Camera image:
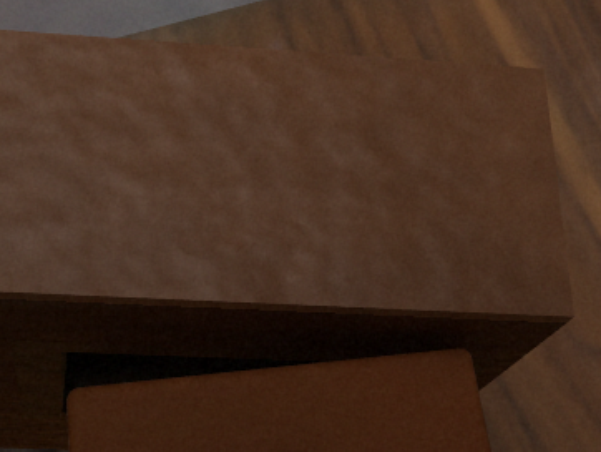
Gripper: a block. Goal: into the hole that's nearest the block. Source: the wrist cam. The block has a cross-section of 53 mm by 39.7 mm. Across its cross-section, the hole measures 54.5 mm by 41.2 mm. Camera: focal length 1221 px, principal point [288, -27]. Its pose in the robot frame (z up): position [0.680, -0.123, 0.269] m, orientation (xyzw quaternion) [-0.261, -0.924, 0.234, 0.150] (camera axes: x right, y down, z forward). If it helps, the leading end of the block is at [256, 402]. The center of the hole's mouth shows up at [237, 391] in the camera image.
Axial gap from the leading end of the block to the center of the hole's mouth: 0.53 cm

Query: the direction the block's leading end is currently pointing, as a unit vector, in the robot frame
[-0.44, -0.90, -0.03]

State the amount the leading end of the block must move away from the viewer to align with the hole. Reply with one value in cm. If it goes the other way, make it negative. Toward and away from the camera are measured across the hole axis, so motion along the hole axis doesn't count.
1.75

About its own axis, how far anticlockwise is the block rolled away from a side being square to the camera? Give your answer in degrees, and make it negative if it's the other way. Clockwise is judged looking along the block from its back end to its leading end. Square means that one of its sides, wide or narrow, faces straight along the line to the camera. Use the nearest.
-9

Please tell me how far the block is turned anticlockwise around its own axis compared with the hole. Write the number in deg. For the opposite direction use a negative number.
1

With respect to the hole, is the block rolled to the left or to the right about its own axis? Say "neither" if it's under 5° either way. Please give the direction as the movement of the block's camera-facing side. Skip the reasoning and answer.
neither

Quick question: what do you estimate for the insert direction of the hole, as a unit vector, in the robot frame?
[-0.56, -0.83, 0.00]

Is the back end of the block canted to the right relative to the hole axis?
Yes
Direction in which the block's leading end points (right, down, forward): [-0.14, -0.85, 0.52]
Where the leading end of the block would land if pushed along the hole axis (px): [257, 364]

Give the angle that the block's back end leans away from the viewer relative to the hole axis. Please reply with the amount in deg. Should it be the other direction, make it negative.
-1

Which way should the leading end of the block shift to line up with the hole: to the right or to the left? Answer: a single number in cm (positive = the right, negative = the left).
-0.28

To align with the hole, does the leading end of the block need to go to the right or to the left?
Left
